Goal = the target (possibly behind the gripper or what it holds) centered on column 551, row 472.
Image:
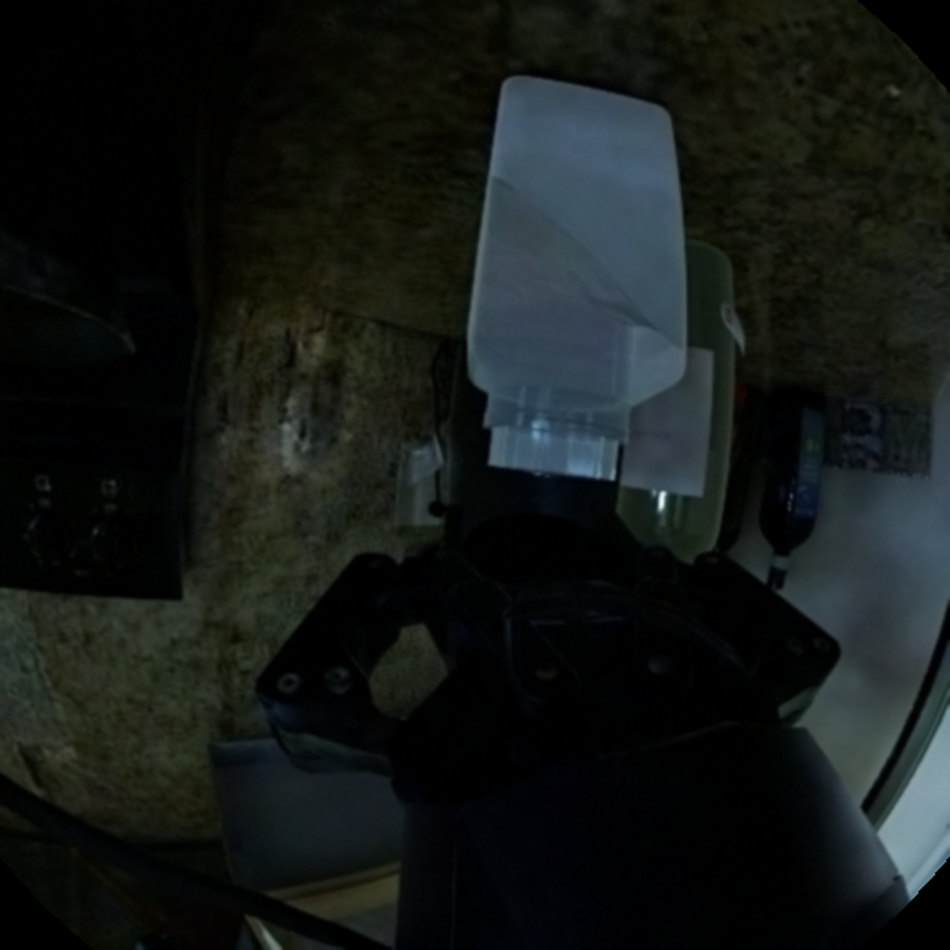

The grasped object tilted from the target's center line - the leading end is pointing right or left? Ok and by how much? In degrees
1 degree left
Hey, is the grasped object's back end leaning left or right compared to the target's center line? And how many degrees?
1 degree right
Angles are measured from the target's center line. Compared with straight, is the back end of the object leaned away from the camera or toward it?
Away from the camera
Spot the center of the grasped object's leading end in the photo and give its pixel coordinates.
(537, 548)
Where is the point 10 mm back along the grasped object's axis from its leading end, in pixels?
(534, 570)
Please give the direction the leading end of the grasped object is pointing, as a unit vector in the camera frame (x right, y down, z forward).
[0.02, -0.91, -0.40]
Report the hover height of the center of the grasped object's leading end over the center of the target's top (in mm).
28
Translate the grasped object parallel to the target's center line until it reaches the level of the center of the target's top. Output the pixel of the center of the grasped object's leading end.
(547, 472)
